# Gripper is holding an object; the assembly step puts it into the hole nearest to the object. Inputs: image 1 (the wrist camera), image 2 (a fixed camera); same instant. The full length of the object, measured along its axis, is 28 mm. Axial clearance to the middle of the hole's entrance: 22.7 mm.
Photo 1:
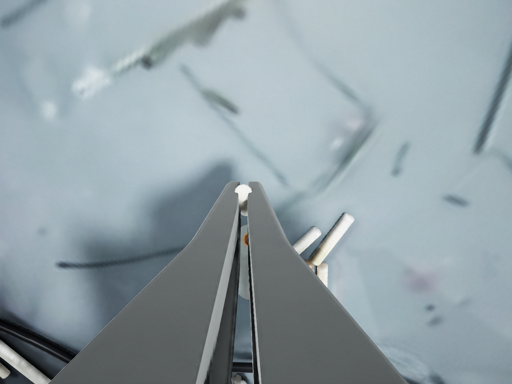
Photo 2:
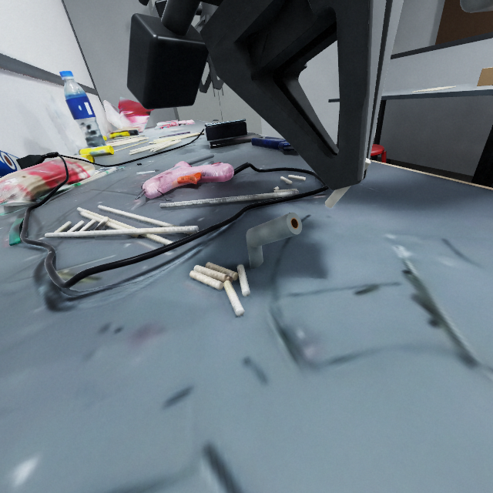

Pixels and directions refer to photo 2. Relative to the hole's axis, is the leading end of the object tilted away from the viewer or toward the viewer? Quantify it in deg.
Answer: 4 degrees away
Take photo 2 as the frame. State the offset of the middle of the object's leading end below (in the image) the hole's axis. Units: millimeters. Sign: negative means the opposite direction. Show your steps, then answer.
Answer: Leading end at (328, 205), hole at (294, 223)
Gap along the axis ≈ 22.7 mm
Pushed straight in, it lands at (294, 217)
Its miss has a component of 5.3 px toward the top of the picture
Scale that way ≈ 1.7 px/mm
Offset = 5.3 / 1.7 = 3.1 mm
Final answer: -3.1
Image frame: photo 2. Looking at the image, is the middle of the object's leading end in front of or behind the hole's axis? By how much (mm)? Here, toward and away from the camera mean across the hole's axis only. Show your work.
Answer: Photo 2: leading end at (328, 205), hole at (294, 223)
Photo 1: leading end at (245, 209), hole at (251, 239)
Let g be the gap along the axis, d the offset away from photo 2's camera, and s the offset downward in photo 2
s ≈ -3.1 mm
In photo 2 it looks 19.0 mm out along the axis: 0.8 g + 0.6 d + 0.01 s = 19.0
In photo 1 it looks -2.0 mm across the axis (right is positive): -0.98 d + 0.18 s = -2.0
Solving: g = 22.7 mm, d = 1.5 mm
Final answer: 1.5 mm behind
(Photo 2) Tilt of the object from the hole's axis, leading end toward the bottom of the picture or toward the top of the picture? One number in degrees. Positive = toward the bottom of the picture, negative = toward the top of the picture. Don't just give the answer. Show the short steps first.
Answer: Leading end at (328, 205)
20 mm back along its center line: (354, 174)
If it were straight, that would be at (366, 190)
The difference has a component of 19.7 px toward the top of the picture
At about 2.2 px/mm, that's 19.7 / 2.2 = 9.0 mm
Its back end leans asin(9.0 / 20) = 27° that way, so its leading end points toward the bottom of the picture
Final answer: +27
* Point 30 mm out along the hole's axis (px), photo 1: (252, 188)
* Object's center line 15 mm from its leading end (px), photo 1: (244, 201)
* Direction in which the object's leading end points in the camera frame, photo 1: [0.00, 0.19, 0.98]
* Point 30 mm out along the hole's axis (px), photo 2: (341, 206)
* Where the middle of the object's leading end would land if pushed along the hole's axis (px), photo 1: (246, 246)
